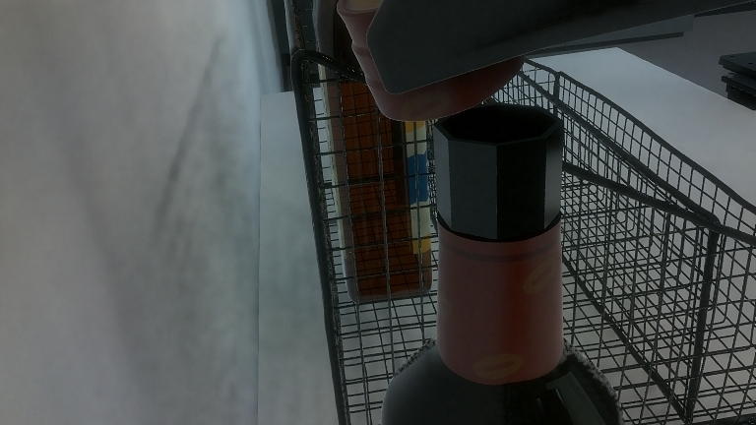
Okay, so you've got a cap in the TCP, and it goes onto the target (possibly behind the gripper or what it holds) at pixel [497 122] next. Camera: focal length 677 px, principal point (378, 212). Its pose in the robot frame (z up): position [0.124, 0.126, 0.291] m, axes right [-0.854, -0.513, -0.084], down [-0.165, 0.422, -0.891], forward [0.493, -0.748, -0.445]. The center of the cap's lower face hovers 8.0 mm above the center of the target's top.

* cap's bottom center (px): (452, 84)
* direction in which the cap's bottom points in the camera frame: [0.38, 0.76, 0.53]
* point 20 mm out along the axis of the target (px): (496, 26)
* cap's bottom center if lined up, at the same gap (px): (497, 85)
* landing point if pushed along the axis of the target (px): (453, 120)

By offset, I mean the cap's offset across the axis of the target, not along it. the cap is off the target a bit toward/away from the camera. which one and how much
away, 2.2 mm

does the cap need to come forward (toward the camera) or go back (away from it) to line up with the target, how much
forward, 2.2 mm

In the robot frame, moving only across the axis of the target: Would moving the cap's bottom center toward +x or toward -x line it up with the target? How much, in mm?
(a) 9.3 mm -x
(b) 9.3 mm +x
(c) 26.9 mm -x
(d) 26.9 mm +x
a

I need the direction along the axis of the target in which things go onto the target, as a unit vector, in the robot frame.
[0.00, 0.00, -1.00]

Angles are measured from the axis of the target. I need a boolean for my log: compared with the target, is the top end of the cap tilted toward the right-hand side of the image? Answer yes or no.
no

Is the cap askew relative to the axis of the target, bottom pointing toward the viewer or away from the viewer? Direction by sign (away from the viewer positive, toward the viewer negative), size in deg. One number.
10

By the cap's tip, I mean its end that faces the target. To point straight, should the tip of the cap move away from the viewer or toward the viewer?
toward

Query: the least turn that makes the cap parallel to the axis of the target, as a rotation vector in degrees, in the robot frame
[16, -11, 0]
